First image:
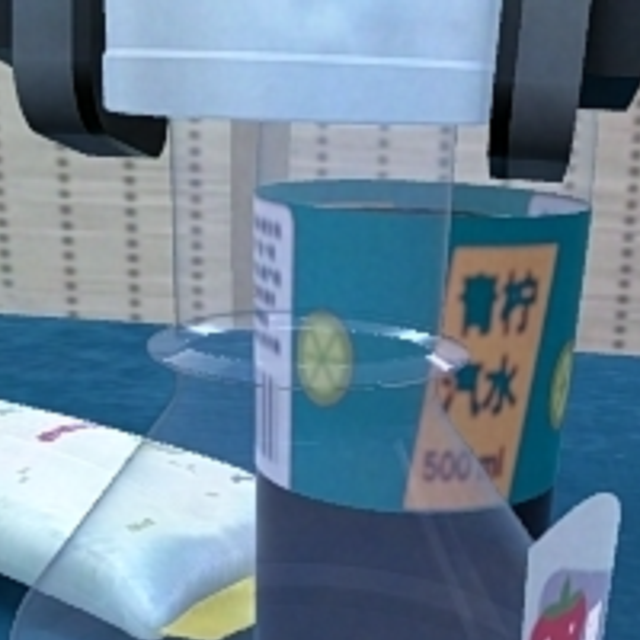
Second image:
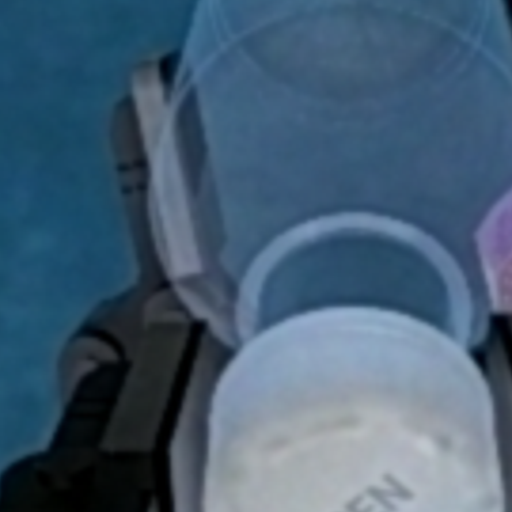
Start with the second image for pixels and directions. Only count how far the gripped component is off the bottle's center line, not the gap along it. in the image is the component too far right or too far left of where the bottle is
too far left
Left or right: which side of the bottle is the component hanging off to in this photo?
left
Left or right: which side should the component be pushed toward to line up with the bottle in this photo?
right
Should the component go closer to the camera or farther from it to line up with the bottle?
Closer
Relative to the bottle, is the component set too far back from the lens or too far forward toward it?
Too far back from the lens, 2.4 mm.
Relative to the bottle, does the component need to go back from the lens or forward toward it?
Forward toward the lens, 2.4 mm.
